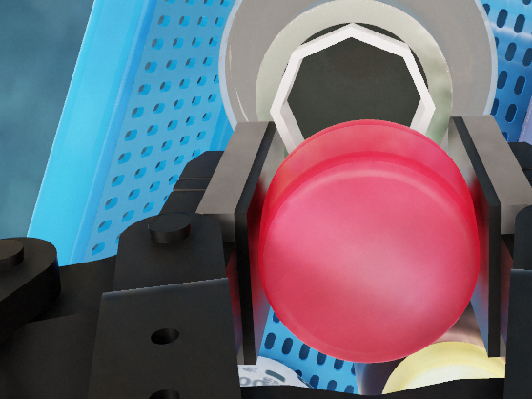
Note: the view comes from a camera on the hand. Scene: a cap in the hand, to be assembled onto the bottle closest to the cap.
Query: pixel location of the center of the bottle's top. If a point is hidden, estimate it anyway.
[352, 109]
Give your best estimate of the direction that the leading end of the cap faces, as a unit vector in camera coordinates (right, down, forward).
[-0.02, -0.17, 0.99]
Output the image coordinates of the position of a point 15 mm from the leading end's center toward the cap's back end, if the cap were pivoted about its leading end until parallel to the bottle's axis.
[367, 250]
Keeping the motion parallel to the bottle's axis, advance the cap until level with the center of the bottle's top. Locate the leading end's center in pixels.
[368, 207]
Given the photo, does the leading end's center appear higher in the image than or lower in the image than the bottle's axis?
Lower
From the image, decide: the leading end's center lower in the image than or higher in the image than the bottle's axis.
Lower
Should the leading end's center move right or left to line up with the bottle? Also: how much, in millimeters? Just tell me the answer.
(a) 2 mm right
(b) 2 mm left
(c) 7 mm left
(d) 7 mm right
b
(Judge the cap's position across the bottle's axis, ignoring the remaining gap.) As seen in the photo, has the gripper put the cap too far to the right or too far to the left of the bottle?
It has put it too far to the right.
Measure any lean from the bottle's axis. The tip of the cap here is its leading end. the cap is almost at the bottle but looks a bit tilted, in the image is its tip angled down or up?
its tip is angled up.
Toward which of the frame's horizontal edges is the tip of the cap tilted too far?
Toward the top edge
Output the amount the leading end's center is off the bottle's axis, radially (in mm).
15 mm
